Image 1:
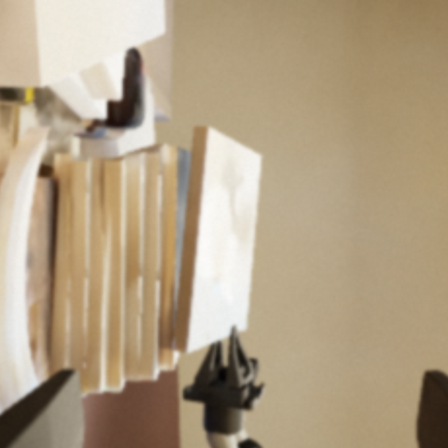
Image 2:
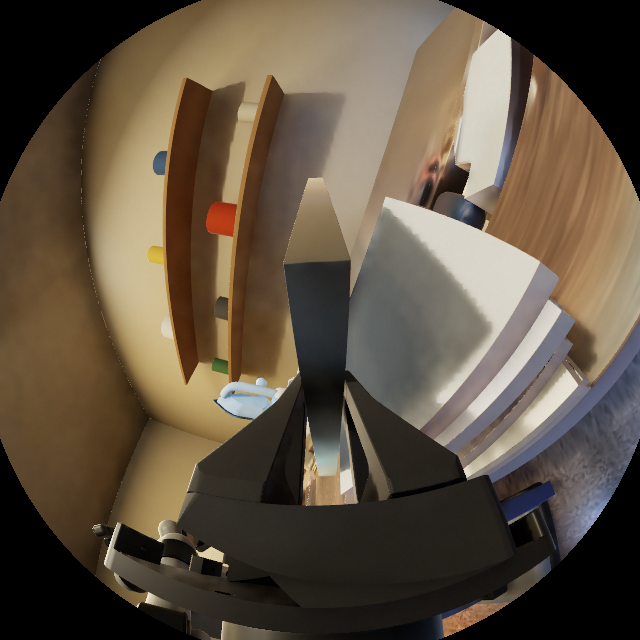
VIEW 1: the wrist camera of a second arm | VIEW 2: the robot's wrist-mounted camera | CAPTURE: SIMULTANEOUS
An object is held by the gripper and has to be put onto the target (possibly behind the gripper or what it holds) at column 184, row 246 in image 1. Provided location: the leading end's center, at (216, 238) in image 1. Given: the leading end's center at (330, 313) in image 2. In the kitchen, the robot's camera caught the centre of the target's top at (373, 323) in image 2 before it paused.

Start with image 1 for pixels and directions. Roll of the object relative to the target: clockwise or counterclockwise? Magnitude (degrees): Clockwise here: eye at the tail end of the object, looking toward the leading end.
6° clockwise

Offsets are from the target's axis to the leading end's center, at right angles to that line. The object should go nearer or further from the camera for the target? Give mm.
Further, 8.2 mm.

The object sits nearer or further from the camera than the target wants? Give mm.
Nearer, 8.2 mm.

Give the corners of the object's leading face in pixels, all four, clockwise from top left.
(194, 126), (249, 155), (234, 327), (172, 351)

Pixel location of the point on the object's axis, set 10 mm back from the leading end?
(223, 239)

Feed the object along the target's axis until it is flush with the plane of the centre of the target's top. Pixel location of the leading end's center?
(184, 238)

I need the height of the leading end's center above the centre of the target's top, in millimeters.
42.9

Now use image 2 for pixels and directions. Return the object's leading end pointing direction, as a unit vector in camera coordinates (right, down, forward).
[1.00, -0.04, -0.01]

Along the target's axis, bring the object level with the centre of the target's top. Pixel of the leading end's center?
(369, 322)

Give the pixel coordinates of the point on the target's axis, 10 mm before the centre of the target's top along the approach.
(364, 321)

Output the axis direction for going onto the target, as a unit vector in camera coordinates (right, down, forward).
[0.97, 0.22, 0.12]

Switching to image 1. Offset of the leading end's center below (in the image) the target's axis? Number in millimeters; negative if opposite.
-11.3

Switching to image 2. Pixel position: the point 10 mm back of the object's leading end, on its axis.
(320, 313)

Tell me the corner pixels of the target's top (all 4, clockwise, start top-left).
(385, 196), (540, 260), (340, 495), (335, 336)

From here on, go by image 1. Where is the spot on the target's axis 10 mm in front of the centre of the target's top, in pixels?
(192, 246)

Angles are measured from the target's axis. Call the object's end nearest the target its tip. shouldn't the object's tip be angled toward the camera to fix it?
yes

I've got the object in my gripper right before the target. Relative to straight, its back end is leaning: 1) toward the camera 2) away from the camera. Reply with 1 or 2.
1

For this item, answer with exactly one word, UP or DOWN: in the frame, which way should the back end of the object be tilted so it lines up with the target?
UP

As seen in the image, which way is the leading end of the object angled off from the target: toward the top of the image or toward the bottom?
top

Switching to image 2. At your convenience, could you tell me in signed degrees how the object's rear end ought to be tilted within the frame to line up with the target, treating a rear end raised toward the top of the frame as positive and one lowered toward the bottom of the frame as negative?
+16°

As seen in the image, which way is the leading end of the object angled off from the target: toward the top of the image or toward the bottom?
top

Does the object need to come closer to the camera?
Yes.

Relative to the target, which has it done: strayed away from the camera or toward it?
away
